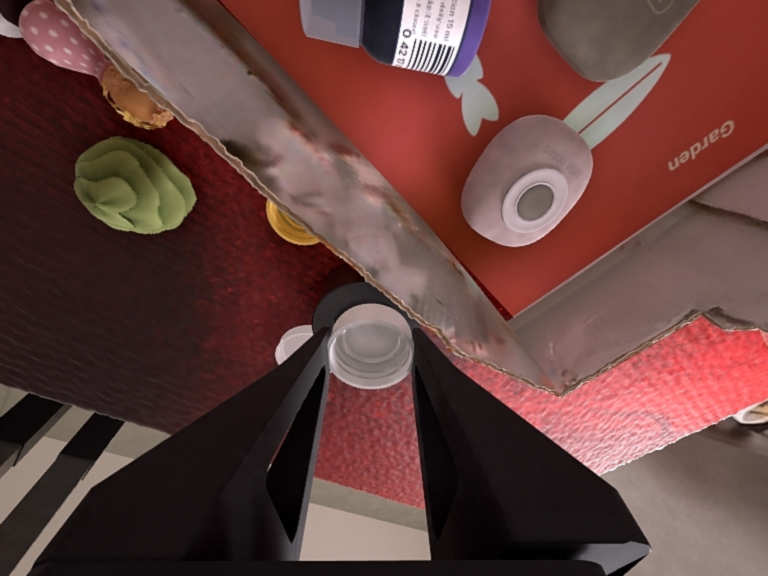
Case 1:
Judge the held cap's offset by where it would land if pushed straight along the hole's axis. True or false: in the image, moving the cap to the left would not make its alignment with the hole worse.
True
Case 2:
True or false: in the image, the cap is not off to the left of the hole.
True
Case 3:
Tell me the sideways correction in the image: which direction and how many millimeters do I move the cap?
Left, 2 mm
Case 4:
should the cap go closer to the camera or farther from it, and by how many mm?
farther from the camera, 22 mm
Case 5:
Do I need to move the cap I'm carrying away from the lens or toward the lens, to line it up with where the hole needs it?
I need to move it away from the lens.
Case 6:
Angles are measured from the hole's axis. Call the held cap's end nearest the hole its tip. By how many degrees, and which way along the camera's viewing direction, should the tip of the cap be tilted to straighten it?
5° toward the camera
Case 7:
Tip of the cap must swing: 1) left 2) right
1
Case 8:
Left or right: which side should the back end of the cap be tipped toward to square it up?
Right
